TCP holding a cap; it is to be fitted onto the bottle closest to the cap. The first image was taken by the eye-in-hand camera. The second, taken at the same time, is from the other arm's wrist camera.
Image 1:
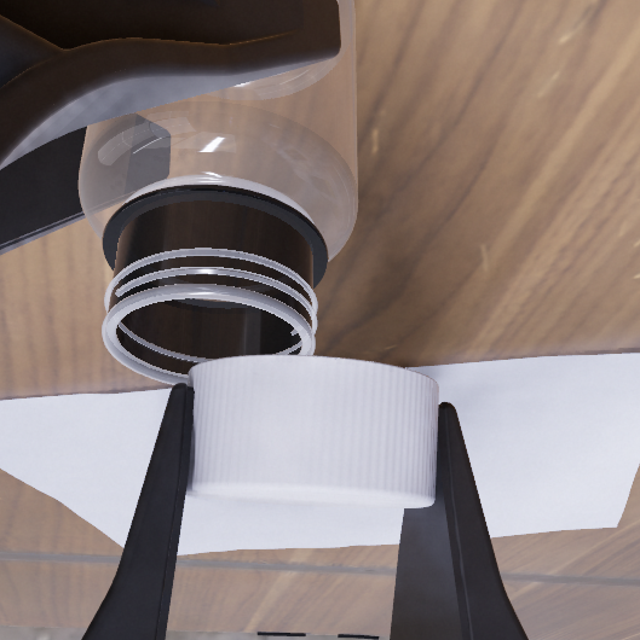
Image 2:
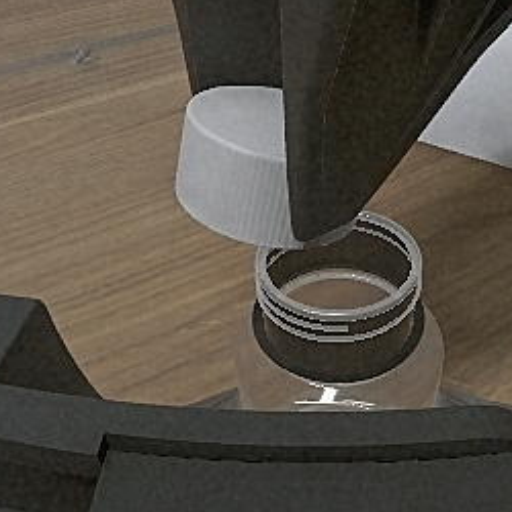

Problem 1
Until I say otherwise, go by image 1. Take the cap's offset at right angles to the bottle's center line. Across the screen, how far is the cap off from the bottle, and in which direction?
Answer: 15.4 mm to the right
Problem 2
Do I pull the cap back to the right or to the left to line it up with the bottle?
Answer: left
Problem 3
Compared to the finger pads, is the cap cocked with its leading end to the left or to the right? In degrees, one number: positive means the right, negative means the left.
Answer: 0.6
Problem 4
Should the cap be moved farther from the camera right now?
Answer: Yes
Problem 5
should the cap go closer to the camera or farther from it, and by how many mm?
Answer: farther from the camera, 6.0 mm
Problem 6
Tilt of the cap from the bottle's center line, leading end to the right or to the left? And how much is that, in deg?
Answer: 1.5° right
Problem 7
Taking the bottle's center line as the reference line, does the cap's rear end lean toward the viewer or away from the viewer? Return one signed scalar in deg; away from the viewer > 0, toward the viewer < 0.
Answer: 15.5
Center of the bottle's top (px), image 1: (209, 348)
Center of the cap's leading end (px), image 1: (310, 376)
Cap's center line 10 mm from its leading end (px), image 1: (306, 443)
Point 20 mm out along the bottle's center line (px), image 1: (200, 469)
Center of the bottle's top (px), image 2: (338, 255)
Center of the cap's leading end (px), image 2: (265, 203)
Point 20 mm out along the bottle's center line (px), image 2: (337, 171)
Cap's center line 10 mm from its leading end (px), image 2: (274, 158)
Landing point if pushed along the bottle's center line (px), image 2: (267, 230)
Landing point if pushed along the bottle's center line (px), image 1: (311, 334)
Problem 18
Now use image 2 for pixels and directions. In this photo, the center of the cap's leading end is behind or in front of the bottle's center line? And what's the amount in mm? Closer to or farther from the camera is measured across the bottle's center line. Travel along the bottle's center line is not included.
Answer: 9.0 mm behind
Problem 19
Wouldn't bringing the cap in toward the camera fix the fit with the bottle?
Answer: Yes
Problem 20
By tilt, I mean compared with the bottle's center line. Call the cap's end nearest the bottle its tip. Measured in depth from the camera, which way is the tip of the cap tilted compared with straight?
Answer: Toward the camera
